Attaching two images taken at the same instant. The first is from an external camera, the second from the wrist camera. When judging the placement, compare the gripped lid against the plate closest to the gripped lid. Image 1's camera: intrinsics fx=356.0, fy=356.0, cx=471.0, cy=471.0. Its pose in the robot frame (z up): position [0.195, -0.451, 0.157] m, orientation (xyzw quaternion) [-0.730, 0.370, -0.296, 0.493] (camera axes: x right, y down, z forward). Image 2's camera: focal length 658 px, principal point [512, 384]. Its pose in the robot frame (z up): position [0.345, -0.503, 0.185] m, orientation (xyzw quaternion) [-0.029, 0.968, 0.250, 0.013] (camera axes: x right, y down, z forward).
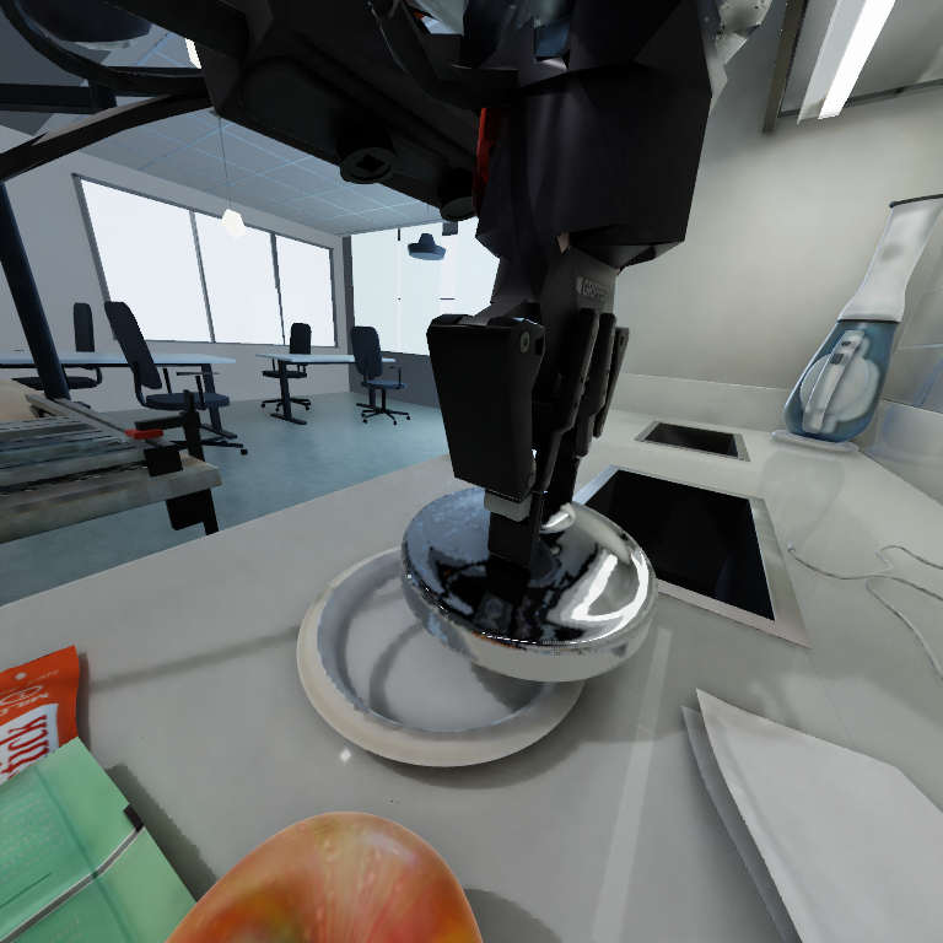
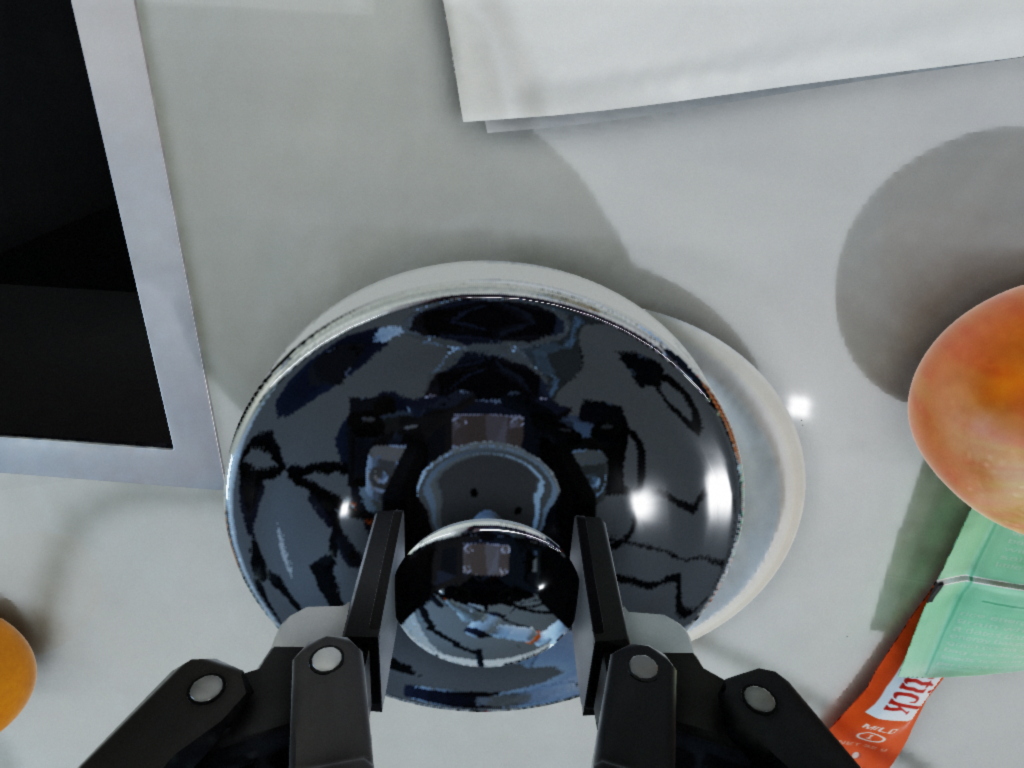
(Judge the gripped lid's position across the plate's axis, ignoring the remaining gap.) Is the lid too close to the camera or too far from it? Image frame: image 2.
Too close
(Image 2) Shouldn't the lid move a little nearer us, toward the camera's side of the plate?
No
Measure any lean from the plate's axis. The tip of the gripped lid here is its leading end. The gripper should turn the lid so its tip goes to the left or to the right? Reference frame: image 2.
So the tip goes to the right.
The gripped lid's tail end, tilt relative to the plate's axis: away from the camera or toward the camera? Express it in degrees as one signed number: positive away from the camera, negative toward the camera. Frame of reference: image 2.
-4
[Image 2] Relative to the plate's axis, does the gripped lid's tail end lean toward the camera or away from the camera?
toward
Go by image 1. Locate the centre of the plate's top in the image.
[449, 608]
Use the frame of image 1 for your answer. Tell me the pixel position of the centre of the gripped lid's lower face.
[521, 568]
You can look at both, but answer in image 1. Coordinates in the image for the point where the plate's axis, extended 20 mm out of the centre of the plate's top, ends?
[451, 578]
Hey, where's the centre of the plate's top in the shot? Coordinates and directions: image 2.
[563, 519]
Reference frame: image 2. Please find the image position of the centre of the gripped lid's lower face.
[487, 494]
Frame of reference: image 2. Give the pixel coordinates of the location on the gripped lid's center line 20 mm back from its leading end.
[487, 541]
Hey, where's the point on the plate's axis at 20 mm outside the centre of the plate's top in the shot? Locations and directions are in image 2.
[565, 563]
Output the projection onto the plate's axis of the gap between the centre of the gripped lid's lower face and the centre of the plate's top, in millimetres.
26.2
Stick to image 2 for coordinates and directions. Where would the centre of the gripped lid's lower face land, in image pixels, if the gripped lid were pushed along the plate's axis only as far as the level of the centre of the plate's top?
[493, 440]
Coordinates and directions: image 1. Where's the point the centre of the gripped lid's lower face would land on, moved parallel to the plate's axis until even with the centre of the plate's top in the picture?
[516, 607]
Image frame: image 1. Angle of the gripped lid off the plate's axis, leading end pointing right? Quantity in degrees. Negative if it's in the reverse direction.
-2
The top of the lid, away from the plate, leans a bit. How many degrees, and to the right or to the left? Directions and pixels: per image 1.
2° to the right
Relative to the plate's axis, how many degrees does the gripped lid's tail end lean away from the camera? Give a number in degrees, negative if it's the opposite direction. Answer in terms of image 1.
-5
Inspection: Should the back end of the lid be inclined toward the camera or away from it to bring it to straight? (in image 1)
The back end should be inclined 5° away from the camera.
